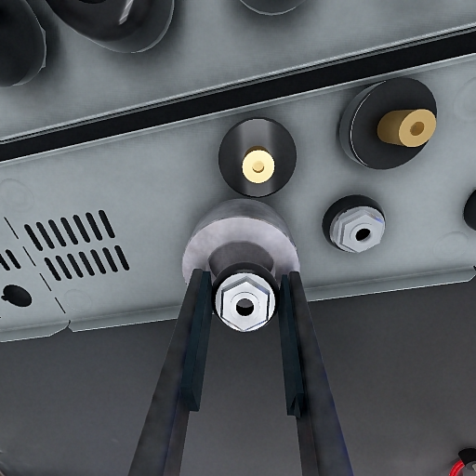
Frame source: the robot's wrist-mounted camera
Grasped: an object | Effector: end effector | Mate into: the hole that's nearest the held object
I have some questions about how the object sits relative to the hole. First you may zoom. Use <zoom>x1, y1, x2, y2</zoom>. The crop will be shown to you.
<zoom>170, 190, 310, 330</zoom>
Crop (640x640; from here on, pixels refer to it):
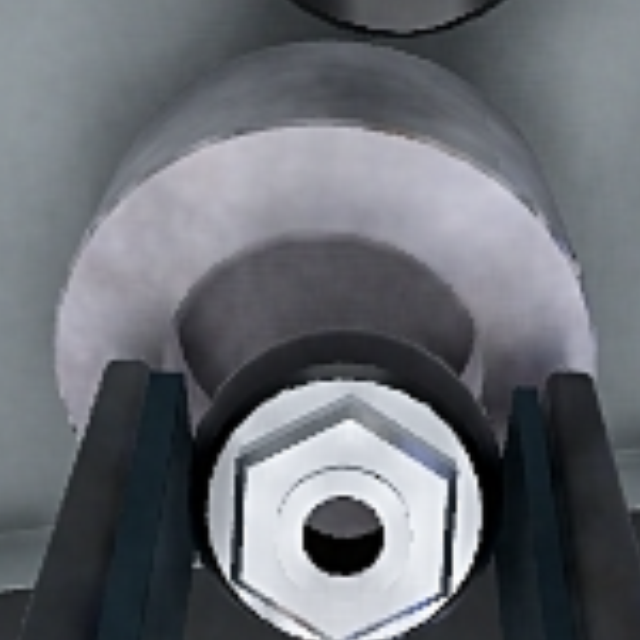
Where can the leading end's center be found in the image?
(344, 479)
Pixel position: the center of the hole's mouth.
(322, 374)
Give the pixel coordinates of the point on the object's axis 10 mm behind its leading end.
(343, 515)
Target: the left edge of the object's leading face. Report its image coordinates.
(189, 471)
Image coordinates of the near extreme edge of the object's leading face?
(351, 326)
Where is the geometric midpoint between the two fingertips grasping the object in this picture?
(345, 448)
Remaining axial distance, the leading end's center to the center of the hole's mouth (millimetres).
9 mm
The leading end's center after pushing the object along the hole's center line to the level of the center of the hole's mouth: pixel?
(346, 425)
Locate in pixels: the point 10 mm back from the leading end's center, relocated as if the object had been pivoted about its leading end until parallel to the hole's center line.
(342, 551)
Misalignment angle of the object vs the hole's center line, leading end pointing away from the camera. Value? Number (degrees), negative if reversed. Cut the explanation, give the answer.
20
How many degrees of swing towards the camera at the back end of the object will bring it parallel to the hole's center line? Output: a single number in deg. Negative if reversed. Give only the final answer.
-20
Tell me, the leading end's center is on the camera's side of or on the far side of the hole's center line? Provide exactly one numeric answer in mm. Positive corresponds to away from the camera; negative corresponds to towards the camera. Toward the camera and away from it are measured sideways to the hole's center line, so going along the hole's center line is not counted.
6
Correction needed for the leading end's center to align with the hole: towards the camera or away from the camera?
Towards
